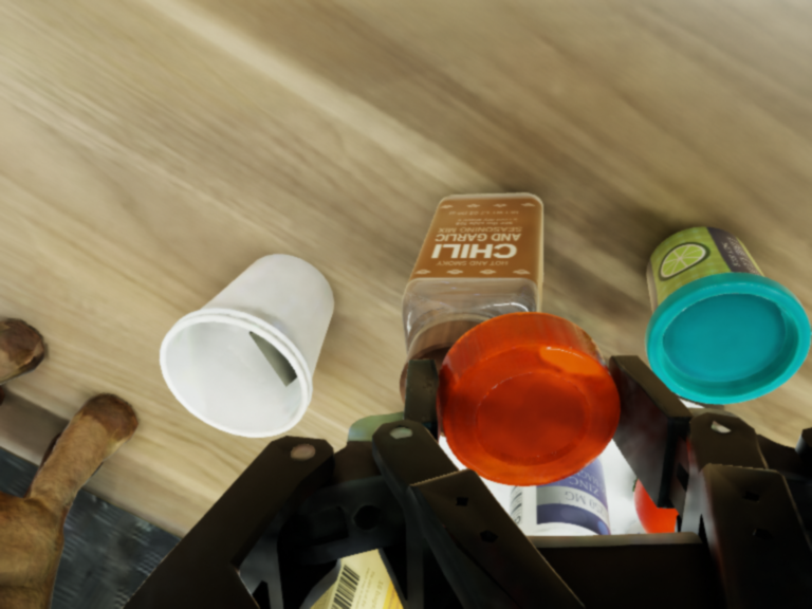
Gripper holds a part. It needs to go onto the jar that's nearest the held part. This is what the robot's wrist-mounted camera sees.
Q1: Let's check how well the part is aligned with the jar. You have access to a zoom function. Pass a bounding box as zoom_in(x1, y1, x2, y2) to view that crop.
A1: zoom_in(310, 169, 750, 609)
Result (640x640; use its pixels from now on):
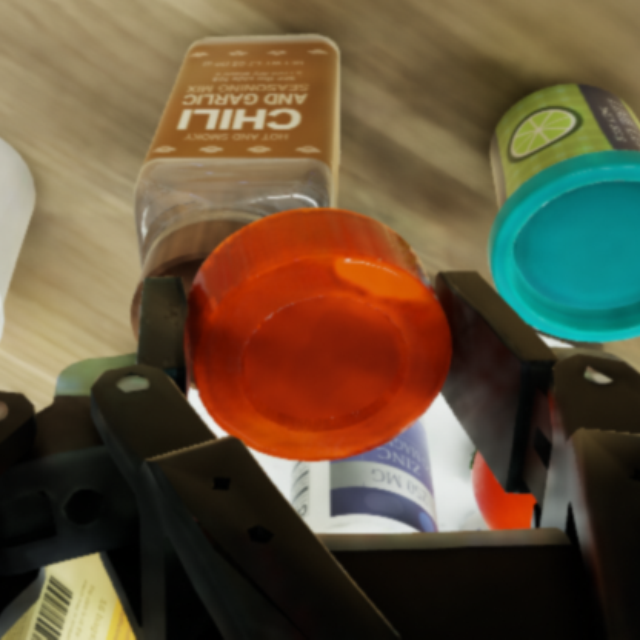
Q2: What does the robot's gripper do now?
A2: Tilt the part's rear end 12 deg left and 6 deg away from the camera, pivoting on its leading end. Move the part 16 mm left and 13 mm away from the camera. Then guide it straight on.
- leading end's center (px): (307, 314)
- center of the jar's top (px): (220, 327)
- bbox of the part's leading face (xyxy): [186, 206, 429, 409]
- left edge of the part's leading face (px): (184, 310)
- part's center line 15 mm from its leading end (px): (323, 365)
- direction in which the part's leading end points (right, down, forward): [-0.01, -0.45, 0.89]
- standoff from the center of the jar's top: 8 mm
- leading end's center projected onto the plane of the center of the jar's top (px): (309, 285)
